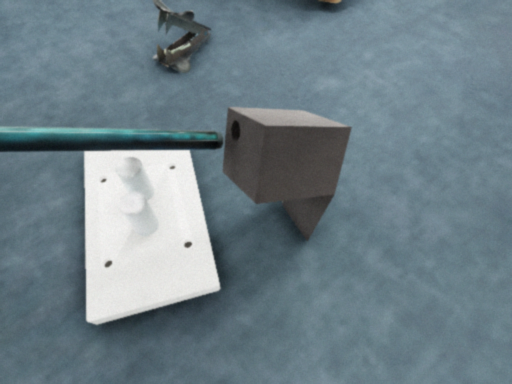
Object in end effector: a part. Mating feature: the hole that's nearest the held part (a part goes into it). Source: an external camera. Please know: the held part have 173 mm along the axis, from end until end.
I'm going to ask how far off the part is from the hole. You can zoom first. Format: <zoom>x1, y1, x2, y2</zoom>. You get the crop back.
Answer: <zoom>130, 80, 240, 190</zoom>
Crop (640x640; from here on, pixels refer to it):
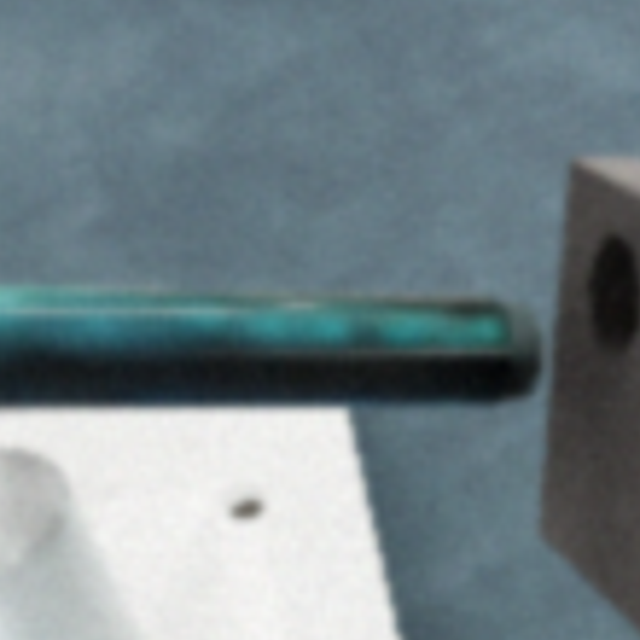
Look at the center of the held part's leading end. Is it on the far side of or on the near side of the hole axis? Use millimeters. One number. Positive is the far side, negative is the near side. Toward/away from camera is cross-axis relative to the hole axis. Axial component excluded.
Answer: 6.8
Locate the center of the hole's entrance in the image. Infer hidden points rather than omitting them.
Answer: (614, 297)
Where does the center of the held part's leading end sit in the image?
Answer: (531, 351)
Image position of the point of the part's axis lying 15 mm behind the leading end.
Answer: (312, 350)
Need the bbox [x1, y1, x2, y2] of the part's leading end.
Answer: [512, 302, 550, 400]
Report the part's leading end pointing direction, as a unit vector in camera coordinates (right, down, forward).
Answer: [0.87, -0.08, 0.49]
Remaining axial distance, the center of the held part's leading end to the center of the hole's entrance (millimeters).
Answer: 3.1 mm
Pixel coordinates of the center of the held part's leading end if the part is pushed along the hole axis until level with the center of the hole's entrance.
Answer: (573, 351)
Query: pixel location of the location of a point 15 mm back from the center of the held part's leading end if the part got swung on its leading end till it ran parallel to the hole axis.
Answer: (311, 353)
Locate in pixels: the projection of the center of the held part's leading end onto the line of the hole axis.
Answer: (570, 297)
